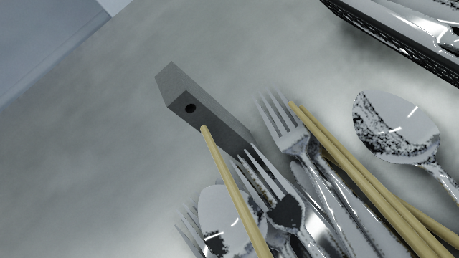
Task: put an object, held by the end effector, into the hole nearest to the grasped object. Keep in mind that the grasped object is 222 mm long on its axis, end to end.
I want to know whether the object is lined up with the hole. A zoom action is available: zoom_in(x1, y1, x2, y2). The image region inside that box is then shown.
zoom_in(150, 90, 250, 190)
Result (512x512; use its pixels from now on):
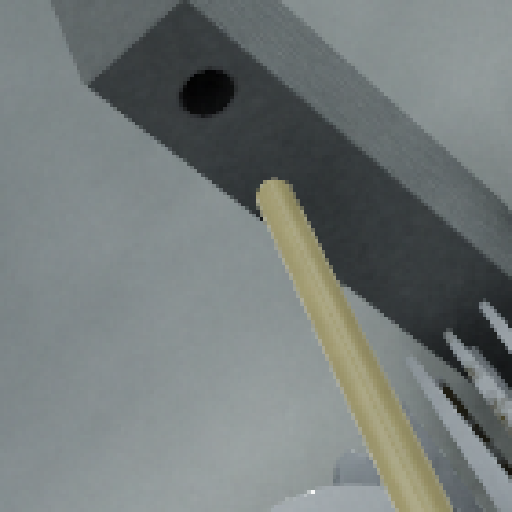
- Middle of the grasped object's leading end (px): (270, 188)
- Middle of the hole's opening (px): (207, 93)
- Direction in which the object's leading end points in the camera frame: [-0.37, -0.68, 0.64]
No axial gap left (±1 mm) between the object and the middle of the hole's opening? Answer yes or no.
No
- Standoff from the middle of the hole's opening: 12.2 mm
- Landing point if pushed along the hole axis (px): (238, 122)
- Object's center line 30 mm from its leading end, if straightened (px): (360, 375)
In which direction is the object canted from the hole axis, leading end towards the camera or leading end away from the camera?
Towards
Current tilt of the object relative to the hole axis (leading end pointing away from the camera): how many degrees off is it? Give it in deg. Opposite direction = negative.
-6
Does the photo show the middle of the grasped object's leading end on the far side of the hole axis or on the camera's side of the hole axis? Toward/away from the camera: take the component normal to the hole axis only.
Far side
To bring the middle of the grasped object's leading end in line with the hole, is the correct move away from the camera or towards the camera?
Towards
